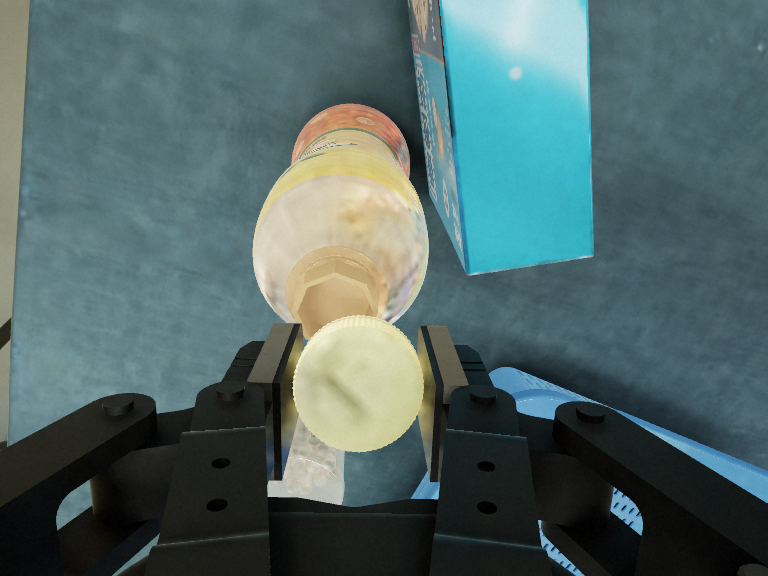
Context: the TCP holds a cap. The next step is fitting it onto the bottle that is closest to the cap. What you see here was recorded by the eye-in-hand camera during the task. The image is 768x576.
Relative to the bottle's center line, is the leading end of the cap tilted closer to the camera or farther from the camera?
farther
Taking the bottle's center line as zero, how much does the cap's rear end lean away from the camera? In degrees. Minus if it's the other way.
-20
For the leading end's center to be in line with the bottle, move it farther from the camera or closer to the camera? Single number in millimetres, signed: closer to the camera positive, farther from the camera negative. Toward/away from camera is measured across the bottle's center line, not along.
1.7
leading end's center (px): x=359, y=376
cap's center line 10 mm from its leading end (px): x=359, y=385
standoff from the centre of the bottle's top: 32.1 mm
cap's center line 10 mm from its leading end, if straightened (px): x=359, y=399
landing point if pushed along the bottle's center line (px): x=358, y=318
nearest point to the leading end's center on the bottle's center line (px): x=331, y=370
